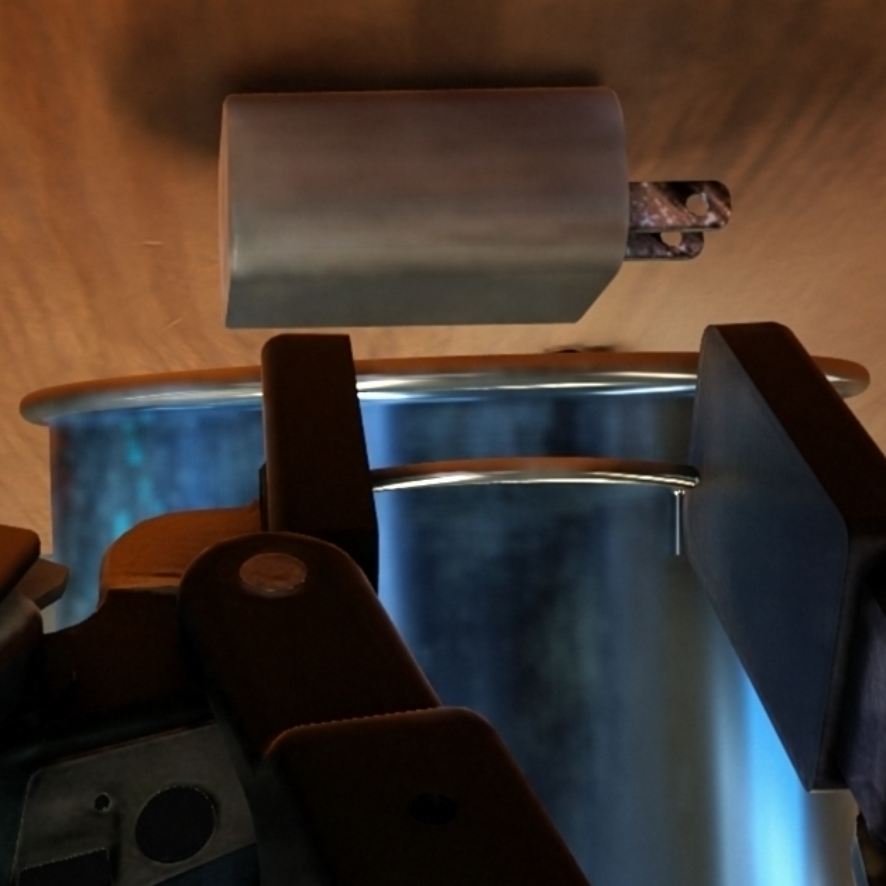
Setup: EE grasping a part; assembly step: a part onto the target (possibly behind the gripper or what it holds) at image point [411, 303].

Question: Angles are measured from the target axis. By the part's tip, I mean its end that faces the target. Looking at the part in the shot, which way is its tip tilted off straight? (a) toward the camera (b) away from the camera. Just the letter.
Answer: a

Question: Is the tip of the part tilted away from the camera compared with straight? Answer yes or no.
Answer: no

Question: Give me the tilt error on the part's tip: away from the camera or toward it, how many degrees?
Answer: Toward the camera, 9.1°

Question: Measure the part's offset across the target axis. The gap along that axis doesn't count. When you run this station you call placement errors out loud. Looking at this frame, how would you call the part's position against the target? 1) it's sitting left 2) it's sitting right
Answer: 2

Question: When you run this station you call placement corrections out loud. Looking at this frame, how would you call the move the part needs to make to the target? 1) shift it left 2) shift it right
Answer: 1

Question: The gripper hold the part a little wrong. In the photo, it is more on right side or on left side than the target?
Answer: Right side

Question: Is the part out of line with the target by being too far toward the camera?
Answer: Yes

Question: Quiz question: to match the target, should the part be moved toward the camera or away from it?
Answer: Away from it

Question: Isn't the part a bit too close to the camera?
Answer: Yes
